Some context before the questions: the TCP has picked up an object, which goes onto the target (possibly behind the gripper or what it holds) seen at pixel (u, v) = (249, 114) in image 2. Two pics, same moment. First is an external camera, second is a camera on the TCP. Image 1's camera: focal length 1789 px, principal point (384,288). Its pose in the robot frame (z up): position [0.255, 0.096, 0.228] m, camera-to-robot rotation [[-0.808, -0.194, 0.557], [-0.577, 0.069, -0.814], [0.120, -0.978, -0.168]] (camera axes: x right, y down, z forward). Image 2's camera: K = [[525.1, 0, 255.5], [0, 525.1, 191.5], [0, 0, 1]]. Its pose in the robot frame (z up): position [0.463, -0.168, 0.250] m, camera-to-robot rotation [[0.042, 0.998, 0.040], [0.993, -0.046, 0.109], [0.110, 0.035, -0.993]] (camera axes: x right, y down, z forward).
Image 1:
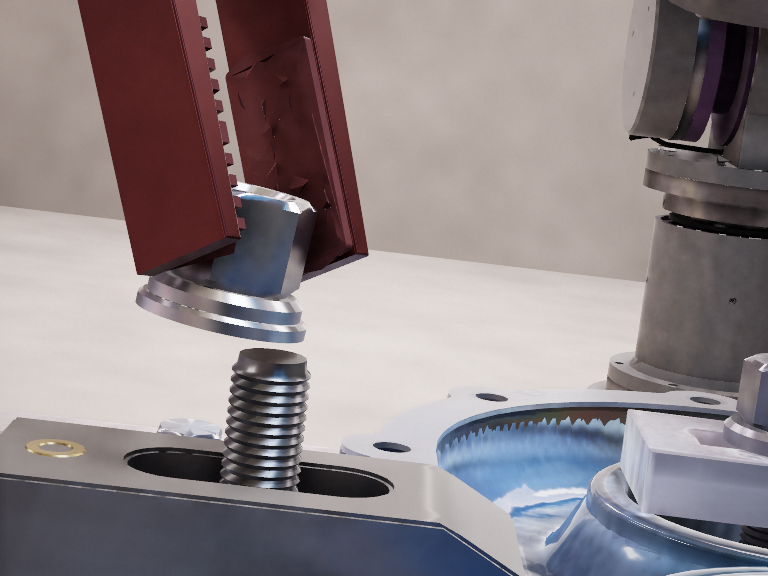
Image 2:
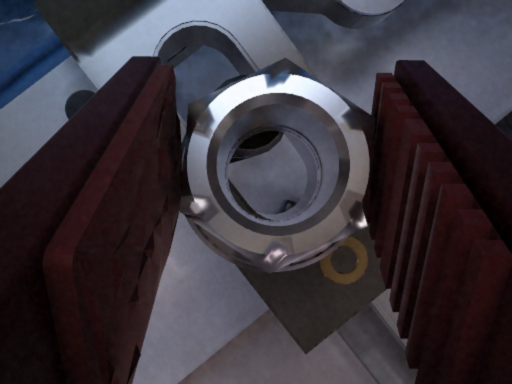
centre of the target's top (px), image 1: (273,355)
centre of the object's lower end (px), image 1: (220,319)
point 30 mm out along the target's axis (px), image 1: (291,194)
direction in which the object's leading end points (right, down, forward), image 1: [-0.24, 0.97, 0.11]
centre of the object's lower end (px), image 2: (272,175)
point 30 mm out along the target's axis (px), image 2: (273,85)
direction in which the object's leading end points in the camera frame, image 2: [0.00, 0.03, 1.00]
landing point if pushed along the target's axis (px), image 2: (268,175)
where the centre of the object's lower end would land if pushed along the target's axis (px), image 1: (217,344)

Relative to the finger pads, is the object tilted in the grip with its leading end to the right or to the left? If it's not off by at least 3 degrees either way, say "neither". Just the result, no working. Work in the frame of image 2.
neither

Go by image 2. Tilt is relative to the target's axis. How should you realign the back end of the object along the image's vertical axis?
Tilt it down

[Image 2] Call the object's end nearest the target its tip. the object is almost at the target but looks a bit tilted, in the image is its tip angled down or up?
its tip is angled down.

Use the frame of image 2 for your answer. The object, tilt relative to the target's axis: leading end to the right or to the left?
right

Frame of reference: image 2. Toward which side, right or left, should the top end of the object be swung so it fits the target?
right

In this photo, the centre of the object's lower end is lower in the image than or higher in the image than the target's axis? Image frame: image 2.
lower
